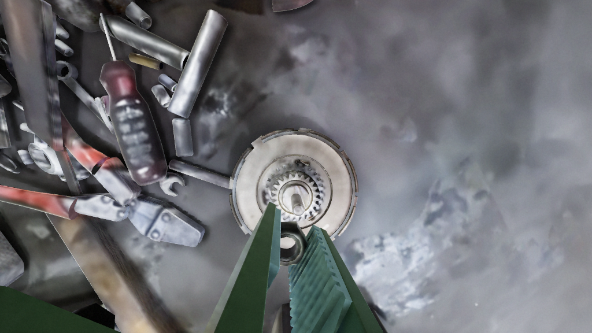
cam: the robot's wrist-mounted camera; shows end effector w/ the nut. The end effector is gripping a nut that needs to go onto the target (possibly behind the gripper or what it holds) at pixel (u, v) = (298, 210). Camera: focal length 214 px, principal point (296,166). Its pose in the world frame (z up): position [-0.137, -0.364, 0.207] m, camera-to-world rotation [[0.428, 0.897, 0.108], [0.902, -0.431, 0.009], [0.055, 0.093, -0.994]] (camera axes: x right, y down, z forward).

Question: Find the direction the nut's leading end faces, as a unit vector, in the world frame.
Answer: [-0.02, 0.00, -1.00]
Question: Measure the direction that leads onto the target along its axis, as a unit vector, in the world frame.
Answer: [0.00, 0.00, -1.00]
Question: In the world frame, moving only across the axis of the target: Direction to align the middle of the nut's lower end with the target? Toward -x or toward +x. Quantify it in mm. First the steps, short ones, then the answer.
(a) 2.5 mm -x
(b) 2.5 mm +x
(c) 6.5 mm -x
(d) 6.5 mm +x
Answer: Move to the right ≈ 9.0 mm, along [0.32, 0.95, 0.00]
Move further from the camera ≈ 3.8 mm, along [0.95, -0.32, 0.00]
x: 9.0 × 0.32 + 3.8 × 0.95 = 6.5 mm
Final answer: d
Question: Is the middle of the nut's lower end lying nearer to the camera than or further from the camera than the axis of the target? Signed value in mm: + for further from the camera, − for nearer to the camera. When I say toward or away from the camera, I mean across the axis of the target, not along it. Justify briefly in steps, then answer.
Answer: Leading end at (286,239), target at (298,210)
Gap along the axis ≈ 53.3 mm
Pushed straight on, it lands at (285,206)
Its miss has a component of 5.2 px nearer to the camera
Scale that way ≈ 1.37 px/mm
Offset = 5.2 / 1.37 = 3.8 mm
Final answer: -3.8
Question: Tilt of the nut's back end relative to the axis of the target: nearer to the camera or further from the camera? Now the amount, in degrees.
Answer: further, 1 degree
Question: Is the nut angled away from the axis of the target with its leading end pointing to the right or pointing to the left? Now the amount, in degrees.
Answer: left, 1 degree
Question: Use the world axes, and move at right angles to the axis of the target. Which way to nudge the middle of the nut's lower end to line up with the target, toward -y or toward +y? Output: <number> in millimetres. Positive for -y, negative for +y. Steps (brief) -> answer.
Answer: Move to the right ≈ 9.0 mm, along [0.32, 0.95, 0.00]
Move further from the camera ≈ 3.8 mm, along [0.95, -0.32, 0.00]
y: 9.0 × 0.95 + 3.8 × -0.32 = 7.3 mm
Final answer: -7.3
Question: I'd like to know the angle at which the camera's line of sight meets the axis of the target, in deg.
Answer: 17 degrees
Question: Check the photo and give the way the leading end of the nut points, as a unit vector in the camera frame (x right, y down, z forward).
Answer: [-0.07, -0.11, 0.99]
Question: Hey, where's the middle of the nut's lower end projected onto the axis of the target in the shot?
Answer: (306,244)
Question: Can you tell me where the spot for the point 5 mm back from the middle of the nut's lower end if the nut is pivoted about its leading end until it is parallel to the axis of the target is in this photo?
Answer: (286,244)
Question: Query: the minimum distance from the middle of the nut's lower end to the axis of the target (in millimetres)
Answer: 9.7 mm
